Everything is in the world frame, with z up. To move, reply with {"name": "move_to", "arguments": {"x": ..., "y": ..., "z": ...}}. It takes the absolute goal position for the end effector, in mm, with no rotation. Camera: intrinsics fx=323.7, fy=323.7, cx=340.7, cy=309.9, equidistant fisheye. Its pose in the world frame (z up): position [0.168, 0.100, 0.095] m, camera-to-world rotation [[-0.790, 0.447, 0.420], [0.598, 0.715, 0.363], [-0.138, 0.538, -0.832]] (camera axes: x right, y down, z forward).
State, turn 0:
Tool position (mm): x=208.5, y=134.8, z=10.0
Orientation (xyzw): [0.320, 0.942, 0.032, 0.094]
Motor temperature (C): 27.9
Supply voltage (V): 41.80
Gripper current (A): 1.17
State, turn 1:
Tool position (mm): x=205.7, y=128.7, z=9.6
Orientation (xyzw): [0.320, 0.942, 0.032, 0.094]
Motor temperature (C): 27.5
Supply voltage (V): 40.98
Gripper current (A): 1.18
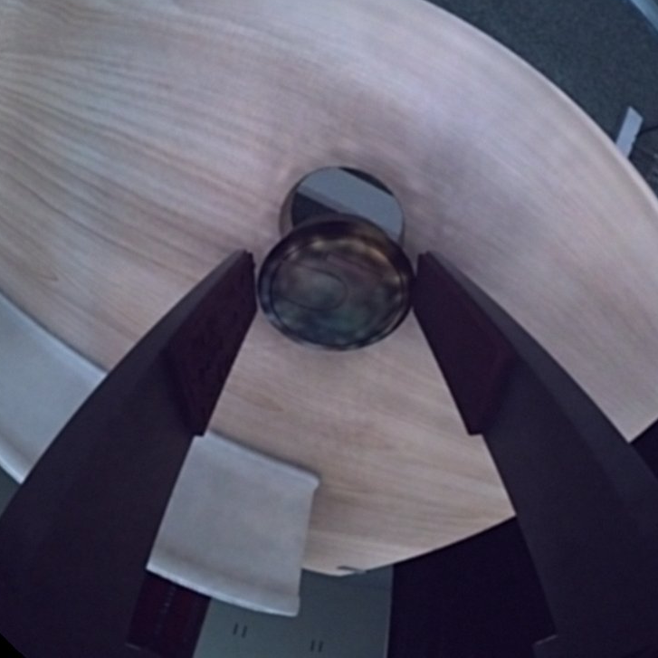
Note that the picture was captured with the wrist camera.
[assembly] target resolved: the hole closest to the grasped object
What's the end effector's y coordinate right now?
128.7

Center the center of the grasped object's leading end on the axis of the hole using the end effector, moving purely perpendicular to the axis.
{"name": "move_to", "arguments": {"x": 199.2, "y": 119.7, "z": 9.6}}

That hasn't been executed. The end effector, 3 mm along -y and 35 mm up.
{"name": "move_to", "arguments": {"x": 205.7, "y": 125.7, "z": 44.6}}
